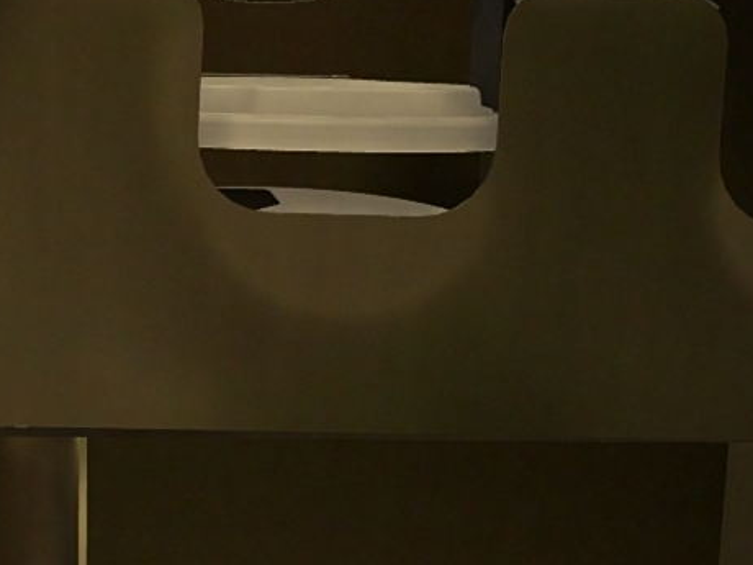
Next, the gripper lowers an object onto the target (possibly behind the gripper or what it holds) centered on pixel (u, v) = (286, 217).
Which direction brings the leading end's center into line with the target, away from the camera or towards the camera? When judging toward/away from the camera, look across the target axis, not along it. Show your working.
Leading end at (292, 141), target at (286, 217)
Gap along the axis ≈ 16.5 mm
Pushed straight on, it lands at (287, 220)
Its miss has a component of 2.9 px towards the camera
Scale that way ≈ 0.86 px/mm
Offset = 2.9 / 0.86 = 3.4 mm
Answer: away

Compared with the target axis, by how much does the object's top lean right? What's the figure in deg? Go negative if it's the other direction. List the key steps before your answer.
Leading end at (292, 141)
10 mm back along its center line: (293, 92)
If it were straight, that would be at (294, 92)
The difference has a component of 1.2 px left
At about 4.92 px/mm, that's 1.2 / 4.92 = 0.2 mm
Its top leans asin(0.2 / 10) = 1° that way, so its leading end points right
Answer: -1

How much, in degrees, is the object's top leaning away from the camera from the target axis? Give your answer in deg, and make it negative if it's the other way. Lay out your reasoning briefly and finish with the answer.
If it were straight, the object would be seen about 81° from end-on
It's seen about 88° from end-on
Its top leans 88 - 81 = 7° away from the camera, so its leading end points towards the camera
Answer: 7

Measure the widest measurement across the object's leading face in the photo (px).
446 px

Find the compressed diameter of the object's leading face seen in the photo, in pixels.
18 px

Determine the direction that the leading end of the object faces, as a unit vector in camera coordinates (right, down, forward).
[-0.02, 1.00, 0.07]
